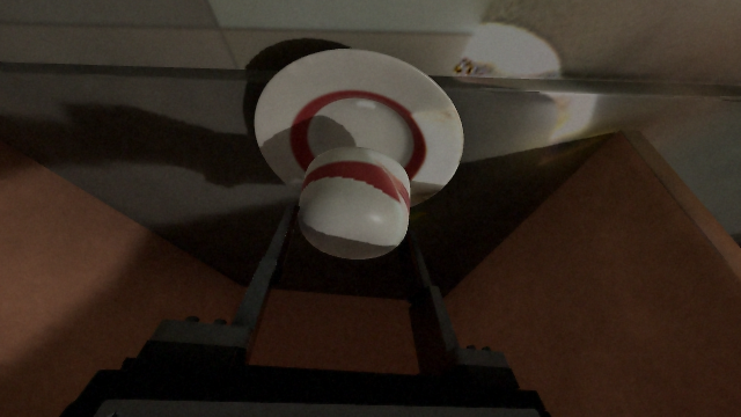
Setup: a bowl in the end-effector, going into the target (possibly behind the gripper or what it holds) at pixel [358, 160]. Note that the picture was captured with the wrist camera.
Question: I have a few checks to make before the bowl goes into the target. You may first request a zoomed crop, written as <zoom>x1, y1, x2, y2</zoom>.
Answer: <zoom>170, 0, 520, 350</zoom>
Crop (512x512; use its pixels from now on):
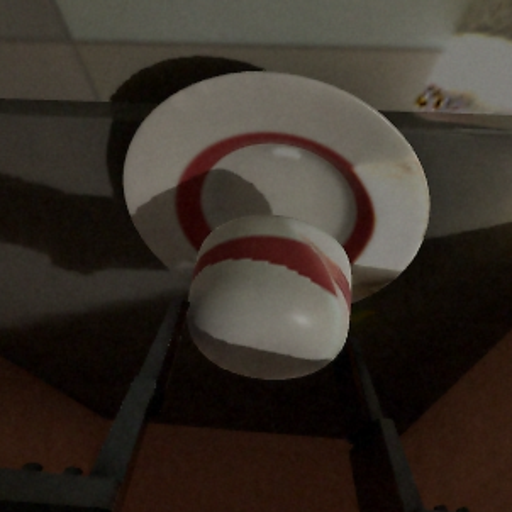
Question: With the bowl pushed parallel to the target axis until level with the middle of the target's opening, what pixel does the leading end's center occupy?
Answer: (281, 226)
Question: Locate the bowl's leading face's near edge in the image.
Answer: (283, 214)
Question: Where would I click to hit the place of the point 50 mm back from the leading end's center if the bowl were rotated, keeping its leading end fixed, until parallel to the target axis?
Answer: (261, 360)
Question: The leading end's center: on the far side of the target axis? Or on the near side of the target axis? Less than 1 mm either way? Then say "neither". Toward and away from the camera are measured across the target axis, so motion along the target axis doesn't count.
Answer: Near side
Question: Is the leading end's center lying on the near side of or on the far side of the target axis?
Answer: Near side
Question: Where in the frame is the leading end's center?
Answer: (274, 271)
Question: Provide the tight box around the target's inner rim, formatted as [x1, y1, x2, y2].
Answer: [136, 92, 416, 308]
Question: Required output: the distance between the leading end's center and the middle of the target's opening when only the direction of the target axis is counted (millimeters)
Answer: 33.1 mm
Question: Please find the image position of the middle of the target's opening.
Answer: (275, 235)
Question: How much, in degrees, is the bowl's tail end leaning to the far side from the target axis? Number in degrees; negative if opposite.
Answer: 0
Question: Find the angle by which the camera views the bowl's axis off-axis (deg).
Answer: 51 degrees
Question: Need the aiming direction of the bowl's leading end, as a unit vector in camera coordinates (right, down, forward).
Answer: [0.06, -0.83, 0.56]
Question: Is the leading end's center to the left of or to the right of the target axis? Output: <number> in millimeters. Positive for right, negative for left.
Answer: +2.5
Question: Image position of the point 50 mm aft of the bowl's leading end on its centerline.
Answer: (264, 360)
